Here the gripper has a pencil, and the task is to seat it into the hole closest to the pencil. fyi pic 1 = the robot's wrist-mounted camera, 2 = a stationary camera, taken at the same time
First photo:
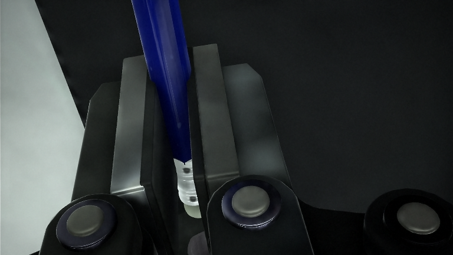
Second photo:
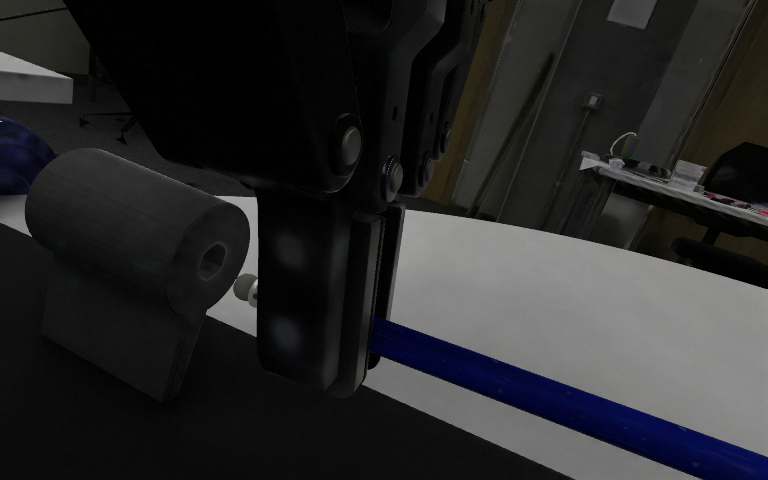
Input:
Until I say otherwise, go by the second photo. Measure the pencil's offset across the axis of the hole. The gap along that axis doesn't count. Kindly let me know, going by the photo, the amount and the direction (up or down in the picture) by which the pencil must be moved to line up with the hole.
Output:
Up, 2.3 mm
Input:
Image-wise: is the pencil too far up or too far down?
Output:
Too far down
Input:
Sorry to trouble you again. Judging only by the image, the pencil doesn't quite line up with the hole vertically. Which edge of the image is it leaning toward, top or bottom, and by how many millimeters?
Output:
Bottom, 2.3 mm
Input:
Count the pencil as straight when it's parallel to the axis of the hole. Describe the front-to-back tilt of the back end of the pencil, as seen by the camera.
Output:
Leaning toward the camera
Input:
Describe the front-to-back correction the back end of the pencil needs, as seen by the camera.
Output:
Leaning away from the camera
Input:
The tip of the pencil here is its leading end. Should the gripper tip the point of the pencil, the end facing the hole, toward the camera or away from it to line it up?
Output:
Toward the camera
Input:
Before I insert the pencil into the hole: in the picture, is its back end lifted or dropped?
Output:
Lifted
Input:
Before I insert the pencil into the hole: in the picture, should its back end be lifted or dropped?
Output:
Dropped
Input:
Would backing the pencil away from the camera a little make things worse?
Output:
Yes
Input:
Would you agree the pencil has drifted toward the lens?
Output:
No
